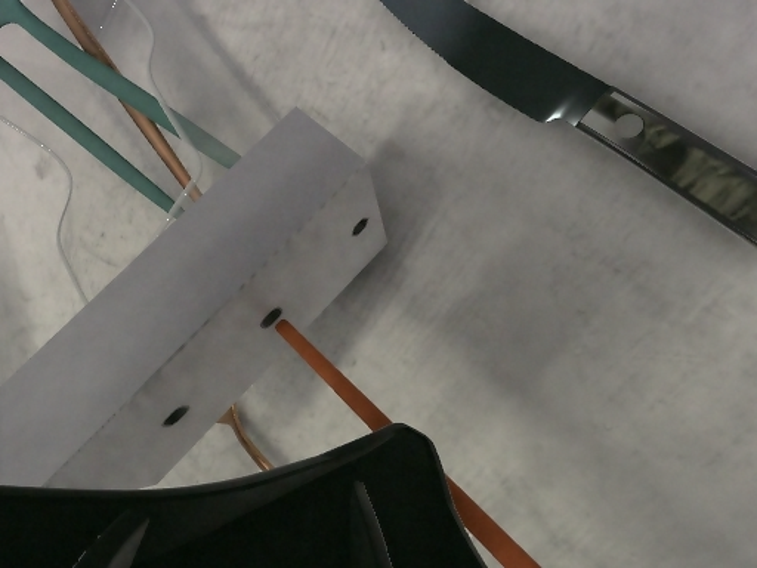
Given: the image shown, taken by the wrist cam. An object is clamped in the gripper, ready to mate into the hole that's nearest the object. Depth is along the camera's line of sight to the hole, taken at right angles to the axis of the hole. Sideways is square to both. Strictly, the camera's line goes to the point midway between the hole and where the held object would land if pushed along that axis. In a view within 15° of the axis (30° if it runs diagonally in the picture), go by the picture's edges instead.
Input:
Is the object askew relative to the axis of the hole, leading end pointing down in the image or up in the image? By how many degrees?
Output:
Up, 1 degree

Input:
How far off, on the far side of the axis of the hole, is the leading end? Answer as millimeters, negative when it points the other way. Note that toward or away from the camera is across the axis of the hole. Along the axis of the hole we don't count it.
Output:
+2.6

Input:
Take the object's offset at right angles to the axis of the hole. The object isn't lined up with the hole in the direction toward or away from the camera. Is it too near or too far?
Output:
Too far
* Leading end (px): [279, 323]
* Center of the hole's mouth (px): [271, 318]
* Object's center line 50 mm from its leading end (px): [392, 436]
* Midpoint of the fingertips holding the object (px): [371, 434]
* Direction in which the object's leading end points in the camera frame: [-0.72, -0.63, 0.29]
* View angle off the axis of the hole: 67 degrees
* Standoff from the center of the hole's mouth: 2.3 mm
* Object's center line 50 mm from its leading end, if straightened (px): [393, 435]
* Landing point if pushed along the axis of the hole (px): [275, 318]
